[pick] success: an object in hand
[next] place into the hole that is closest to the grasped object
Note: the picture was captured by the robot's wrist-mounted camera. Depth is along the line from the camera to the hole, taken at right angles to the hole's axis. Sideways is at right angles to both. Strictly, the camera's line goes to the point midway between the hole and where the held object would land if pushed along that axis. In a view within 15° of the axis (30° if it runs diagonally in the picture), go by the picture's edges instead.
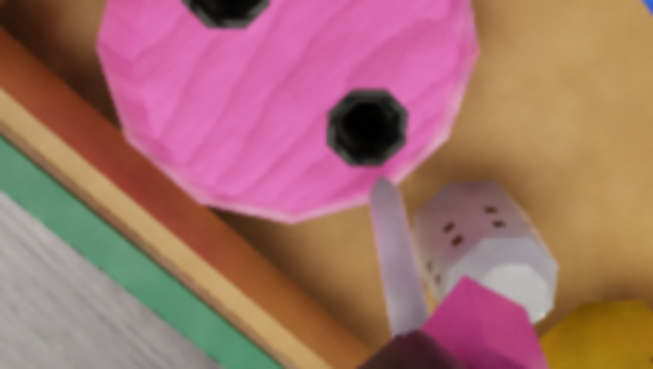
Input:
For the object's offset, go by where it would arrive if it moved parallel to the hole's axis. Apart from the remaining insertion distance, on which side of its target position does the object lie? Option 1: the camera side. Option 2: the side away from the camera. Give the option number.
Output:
2

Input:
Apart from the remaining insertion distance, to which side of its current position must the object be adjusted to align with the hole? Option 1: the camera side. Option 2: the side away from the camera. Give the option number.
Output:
1

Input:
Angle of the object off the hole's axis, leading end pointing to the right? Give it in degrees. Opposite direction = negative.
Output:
7

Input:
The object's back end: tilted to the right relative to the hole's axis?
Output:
No

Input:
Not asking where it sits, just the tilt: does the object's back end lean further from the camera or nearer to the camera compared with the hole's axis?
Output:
Further

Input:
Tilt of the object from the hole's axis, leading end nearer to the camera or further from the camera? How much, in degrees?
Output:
Nearer, 3°
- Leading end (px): (381, 181)
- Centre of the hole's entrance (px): (367, 128)
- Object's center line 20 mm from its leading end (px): (399, 269)
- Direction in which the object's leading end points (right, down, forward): [-0.11, -0.44, 0.89]

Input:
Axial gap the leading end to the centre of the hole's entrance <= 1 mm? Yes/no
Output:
Yes
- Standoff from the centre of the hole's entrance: 0 mm
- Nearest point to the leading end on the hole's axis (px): (368, 129)
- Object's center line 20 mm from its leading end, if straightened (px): (416, 253)
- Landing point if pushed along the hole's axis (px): (381, 180)
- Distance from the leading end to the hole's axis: 7 mm
